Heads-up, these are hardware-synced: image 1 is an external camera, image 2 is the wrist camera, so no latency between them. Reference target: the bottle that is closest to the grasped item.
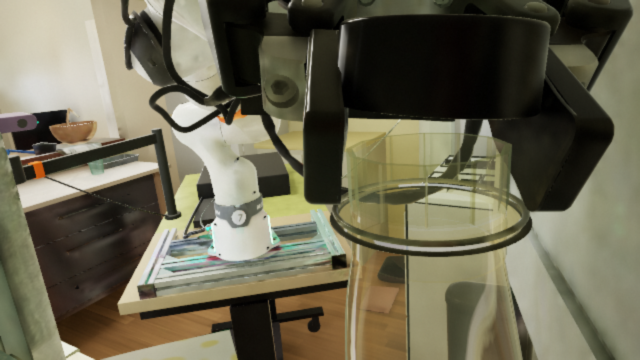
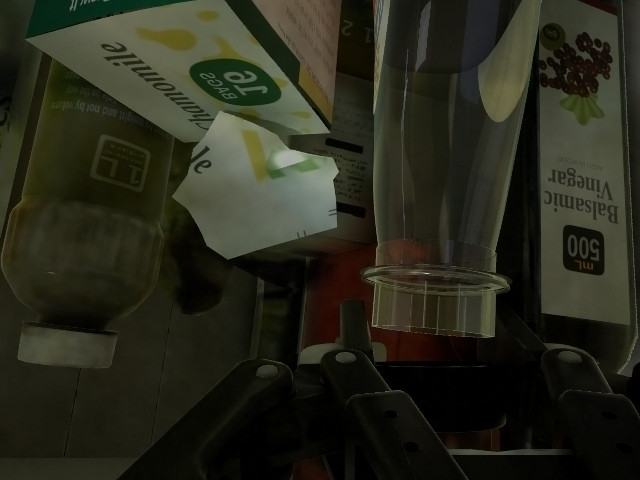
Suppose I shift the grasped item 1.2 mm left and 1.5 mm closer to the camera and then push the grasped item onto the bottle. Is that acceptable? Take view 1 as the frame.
Not yet. That move goes the wrong way. Swing the grasped item's rear end 6° left, pivoting on its leading end. Move the grasped item 1.2 mm left and 1.5 mm farther from the camera. Then guide it straight on.
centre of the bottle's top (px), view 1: x=424, y=146
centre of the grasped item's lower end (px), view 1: x=430, y=106
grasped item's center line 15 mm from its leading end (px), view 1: x=438, y=29
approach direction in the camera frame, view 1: [0.08, 0.96, 0.27]
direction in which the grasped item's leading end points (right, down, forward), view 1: [-0.02, 0.96, 0.29]
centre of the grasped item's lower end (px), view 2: x=430, y=363
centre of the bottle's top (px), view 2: x=430, y=331
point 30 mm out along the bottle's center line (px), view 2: x=424, y=440
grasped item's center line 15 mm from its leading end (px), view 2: x=432, y=417
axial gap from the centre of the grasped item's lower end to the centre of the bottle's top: 8.9 mm
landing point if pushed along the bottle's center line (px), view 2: x=432, y=331
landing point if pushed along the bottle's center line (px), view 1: x=430, y=147
